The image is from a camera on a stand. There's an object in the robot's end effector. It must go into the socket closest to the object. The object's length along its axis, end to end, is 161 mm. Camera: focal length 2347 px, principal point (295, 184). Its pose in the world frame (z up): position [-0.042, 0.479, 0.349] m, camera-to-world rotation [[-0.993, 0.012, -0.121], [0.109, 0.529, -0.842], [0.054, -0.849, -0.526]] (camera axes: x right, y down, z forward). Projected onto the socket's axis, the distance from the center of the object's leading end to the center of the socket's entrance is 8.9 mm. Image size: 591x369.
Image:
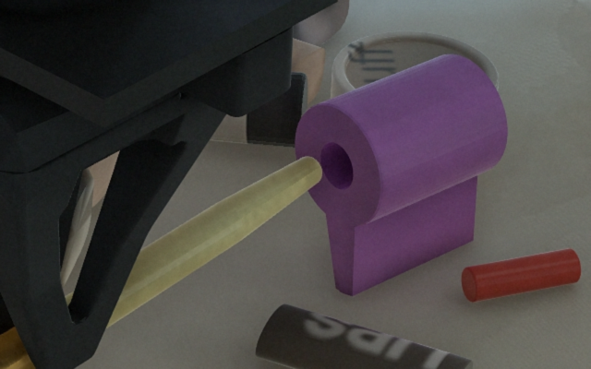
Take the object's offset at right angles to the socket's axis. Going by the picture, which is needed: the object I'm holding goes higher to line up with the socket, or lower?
lower
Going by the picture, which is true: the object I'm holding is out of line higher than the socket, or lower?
higher
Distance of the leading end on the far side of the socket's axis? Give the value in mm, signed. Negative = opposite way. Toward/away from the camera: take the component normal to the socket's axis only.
-2.7
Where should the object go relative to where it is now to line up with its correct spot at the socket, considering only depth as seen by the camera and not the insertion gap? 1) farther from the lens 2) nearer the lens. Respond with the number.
1
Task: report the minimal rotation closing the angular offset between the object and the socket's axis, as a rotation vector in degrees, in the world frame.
[1, -2, -10]
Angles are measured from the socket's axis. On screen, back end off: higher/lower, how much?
Lower, 8°
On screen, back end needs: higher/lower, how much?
Higher, 8°
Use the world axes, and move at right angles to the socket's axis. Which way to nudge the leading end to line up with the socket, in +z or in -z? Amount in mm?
-z, 3.1 mm
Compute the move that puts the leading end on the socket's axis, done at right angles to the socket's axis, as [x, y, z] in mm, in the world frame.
[0.5, -0.8, -3.1]
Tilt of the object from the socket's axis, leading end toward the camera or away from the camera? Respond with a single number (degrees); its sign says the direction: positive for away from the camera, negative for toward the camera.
6
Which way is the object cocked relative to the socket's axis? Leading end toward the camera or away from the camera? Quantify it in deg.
Away, 6°
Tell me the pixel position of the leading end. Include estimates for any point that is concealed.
(313, 167)
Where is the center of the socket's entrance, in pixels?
(336, 165)
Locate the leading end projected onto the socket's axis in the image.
(310, 177)
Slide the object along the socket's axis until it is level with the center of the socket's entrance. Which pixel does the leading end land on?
(340, 156)
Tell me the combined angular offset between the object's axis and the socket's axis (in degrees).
10°
